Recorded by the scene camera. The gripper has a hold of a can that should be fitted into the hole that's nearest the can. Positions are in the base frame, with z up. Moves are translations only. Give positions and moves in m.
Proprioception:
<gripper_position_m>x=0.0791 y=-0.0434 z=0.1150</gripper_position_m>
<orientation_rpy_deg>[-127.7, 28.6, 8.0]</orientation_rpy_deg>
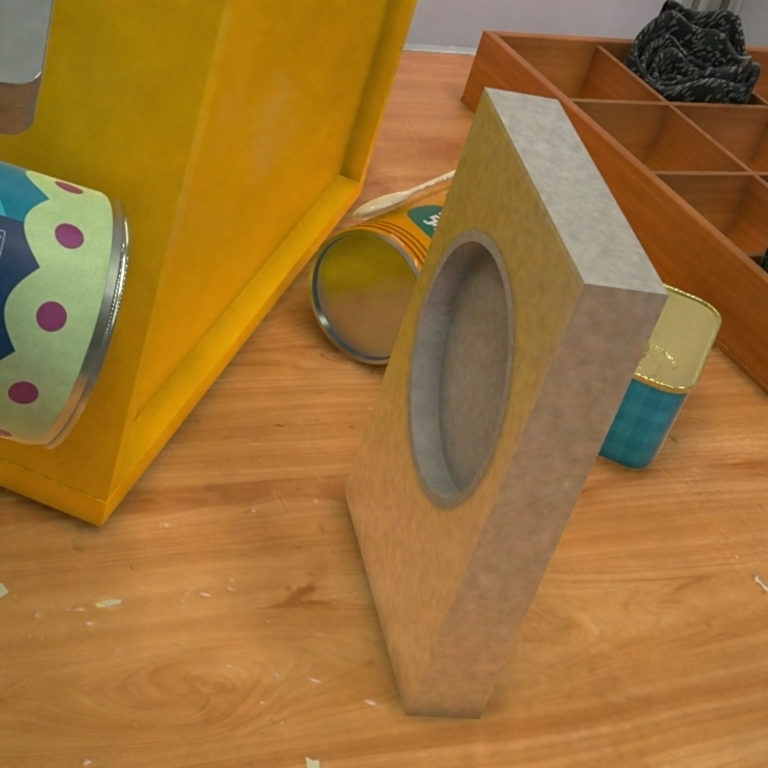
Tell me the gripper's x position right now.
0.0791 m
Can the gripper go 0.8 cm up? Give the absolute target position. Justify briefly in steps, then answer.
Now at x=0.0791 y=-0.0434 z=0.1150
Move by x=0.0000 y=0.0000 z=0.0080
x: 0.0791 + 0.0000 = 0.0791
y: -0.0434 + 0.0000 = -0.0434
z: 0.1150 + 0.0080 = 0.1230
=> x=0.0791 y=-0.0434 z=0.1230
